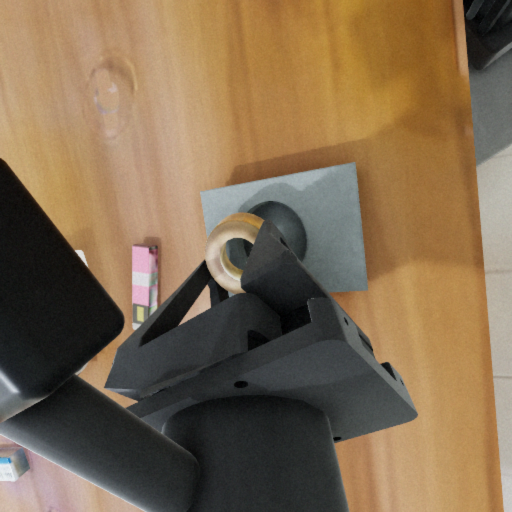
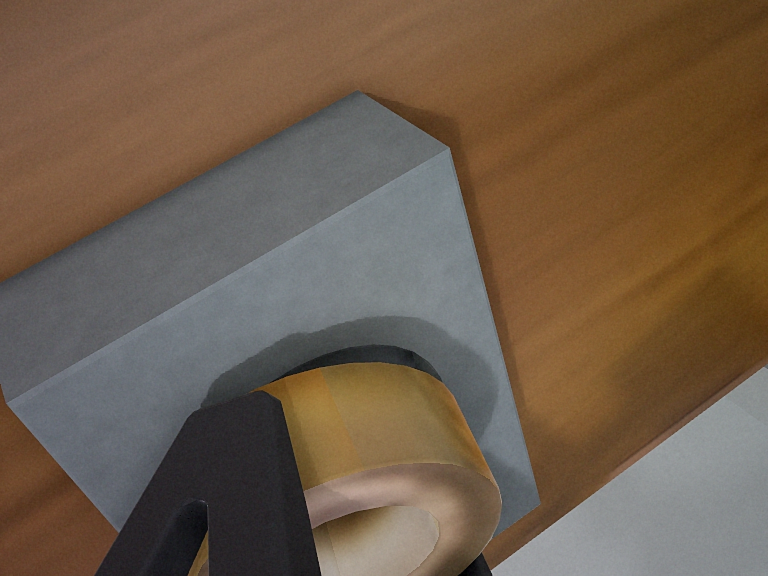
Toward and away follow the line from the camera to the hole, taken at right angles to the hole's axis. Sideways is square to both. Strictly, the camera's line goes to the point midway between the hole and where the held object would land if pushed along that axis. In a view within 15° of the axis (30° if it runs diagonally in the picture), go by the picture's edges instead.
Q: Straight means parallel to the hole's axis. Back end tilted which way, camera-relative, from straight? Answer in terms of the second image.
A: Away from the camera.

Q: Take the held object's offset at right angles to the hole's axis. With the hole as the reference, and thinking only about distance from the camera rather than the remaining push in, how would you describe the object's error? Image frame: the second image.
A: Closer to the camera than the target

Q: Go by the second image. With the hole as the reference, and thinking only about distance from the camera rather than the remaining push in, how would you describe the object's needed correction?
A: Further from the camera

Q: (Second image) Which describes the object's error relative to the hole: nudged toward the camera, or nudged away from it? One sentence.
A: It's nudged toward the camera.

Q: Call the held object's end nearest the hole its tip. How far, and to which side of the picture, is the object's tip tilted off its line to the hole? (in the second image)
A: 15° to the right

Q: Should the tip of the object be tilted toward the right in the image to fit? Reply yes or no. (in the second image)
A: no

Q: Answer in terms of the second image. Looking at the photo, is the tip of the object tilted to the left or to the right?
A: To the right.

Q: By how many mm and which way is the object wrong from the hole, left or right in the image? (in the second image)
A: 1.7 mm left

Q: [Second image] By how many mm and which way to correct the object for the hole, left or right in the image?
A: 1.7 mm right
